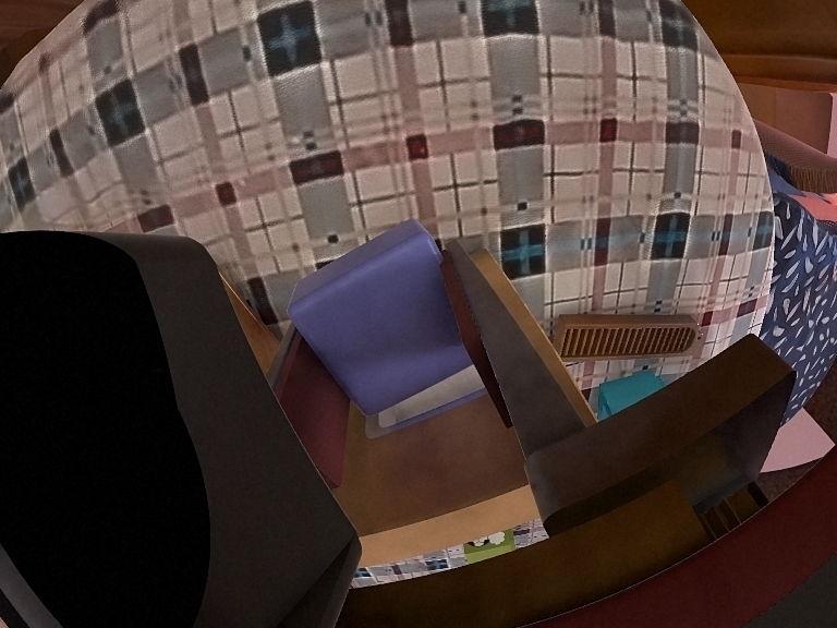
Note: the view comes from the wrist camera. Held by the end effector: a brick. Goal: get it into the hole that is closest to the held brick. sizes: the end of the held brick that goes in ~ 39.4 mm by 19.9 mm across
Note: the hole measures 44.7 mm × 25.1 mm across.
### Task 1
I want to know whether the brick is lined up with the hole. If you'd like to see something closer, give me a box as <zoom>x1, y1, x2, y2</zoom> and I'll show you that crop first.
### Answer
<zoom>300, 210, 570, 480</zoom>
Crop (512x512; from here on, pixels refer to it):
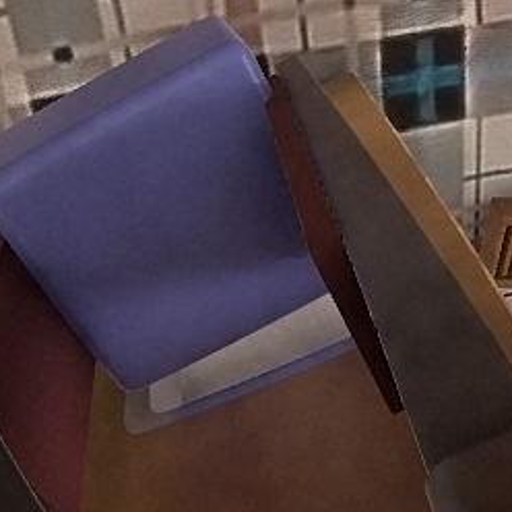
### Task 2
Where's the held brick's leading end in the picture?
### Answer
[231, 307]
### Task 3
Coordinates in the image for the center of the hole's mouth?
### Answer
[272, 310]
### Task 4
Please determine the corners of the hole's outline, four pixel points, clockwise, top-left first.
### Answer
[150, 314], [380, 212], [424, 303], [149, 417]
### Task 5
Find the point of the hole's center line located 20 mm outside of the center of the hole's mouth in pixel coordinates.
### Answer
[216, 216]
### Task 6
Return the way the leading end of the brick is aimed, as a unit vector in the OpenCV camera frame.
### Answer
[0.44, 0.78, 0.45]
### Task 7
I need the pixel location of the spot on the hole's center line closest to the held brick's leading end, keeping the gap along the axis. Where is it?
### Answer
[260, 291]
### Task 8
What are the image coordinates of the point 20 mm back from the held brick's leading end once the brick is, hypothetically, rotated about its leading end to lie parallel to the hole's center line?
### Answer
[170, 211]
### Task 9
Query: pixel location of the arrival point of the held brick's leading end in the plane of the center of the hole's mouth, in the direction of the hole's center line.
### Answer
[243, 326]
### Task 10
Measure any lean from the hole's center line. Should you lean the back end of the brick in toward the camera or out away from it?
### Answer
toward
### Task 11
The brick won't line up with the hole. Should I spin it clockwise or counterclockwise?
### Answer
Spin it 7° clockwise.
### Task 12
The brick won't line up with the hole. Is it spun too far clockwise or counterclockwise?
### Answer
It's spun 7° too far counterclockwise.
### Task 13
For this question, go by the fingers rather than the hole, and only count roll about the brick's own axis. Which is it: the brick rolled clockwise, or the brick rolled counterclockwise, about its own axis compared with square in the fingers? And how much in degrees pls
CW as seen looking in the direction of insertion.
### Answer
8 degrees counterclockwise
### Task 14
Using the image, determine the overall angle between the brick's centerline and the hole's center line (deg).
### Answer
2
